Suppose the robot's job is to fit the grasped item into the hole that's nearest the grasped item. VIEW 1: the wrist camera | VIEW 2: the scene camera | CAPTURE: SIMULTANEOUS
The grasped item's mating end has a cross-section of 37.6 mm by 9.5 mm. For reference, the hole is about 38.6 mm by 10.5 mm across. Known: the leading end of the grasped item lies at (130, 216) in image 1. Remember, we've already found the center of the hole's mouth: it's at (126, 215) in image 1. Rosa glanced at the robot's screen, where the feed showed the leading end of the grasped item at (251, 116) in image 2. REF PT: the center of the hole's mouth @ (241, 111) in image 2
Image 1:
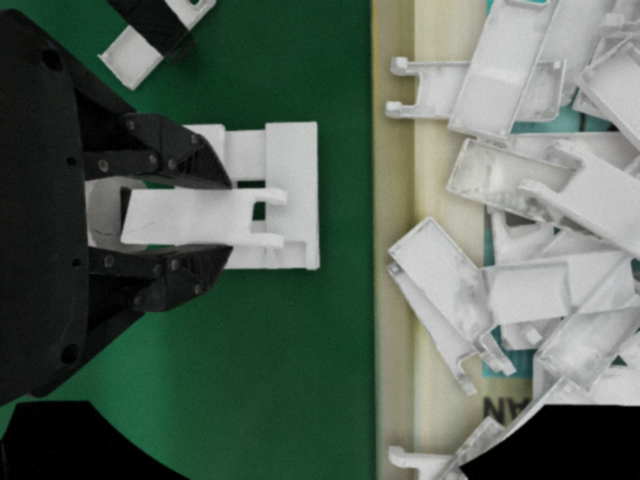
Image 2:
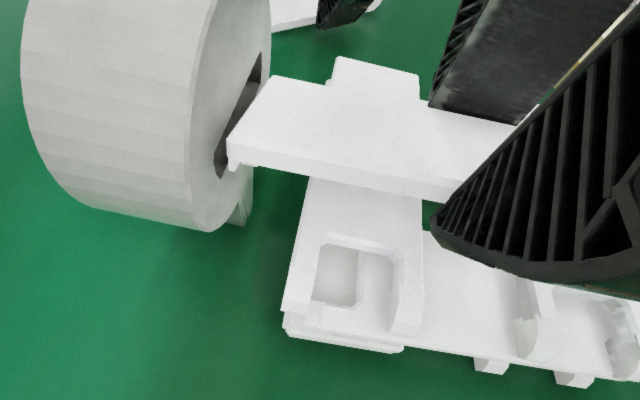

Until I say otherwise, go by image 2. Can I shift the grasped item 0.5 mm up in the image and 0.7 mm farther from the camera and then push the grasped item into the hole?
Not yet. Turn the grasped item 18° counterclockwise, as seen from its tail end. Then make that move, and guide it straight in.
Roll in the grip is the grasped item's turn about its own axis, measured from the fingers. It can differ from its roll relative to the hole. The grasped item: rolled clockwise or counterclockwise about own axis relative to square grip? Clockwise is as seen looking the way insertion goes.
Clockwise
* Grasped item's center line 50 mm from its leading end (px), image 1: (199, 217)
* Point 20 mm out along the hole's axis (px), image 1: (154, 215)
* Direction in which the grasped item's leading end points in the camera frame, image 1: [-0.99, -0.02, 0.12]
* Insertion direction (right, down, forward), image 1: [-1.00, -0.02, 0.09]
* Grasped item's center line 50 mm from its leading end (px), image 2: (446, 156)
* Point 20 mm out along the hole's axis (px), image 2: (319, 129)
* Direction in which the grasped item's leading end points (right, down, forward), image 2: [-0.98, -0.20, -0.02]
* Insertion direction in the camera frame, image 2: [-0.97, -0.22, -0.05]
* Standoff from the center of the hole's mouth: 2.7 mm
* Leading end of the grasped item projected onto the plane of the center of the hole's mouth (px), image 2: (240, 113)
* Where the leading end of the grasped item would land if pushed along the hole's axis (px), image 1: (126, 216)
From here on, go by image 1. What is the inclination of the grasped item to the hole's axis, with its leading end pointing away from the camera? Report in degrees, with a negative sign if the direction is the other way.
2
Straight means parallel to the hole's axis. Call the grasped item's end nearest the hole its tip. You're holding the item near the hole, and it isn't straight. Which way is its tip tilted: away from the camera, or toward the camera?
away
